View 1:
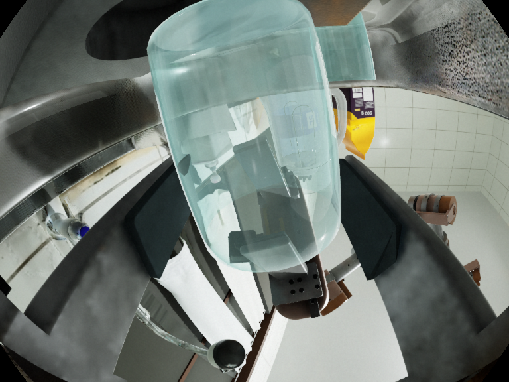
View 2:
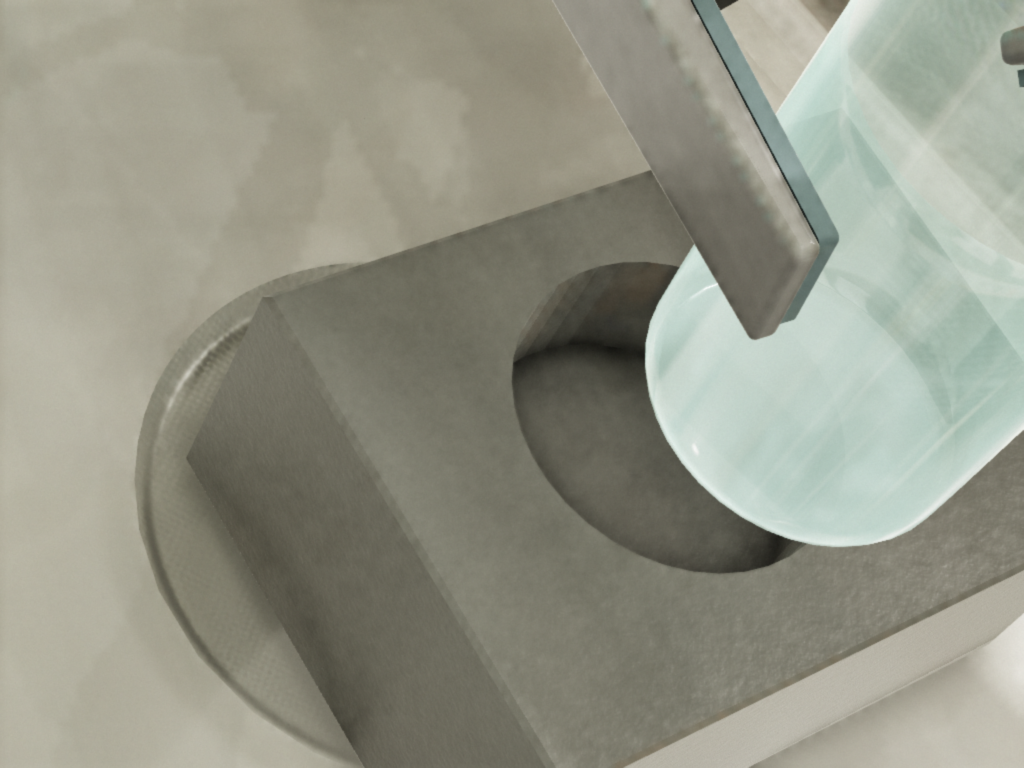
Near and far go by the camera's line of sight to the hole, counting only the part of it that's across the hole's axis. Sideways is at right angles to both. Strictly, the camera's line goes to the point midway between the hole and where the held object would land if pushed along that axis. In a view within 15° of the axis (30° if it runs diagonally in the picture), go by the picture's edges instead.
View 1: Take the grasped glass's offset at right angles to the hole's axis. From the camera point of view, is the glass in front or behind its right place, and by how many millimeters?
Behind, 1.2 mm
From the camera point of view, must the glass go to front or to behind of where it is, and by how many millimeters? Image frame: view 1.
To front, 1.2 mm
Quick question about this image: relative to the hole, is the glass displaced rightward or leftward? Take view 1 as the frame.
It's displaced rightward.
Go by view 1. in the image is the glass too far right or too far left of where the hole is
too far right
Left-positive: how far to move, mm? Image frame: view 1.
16.8 mm
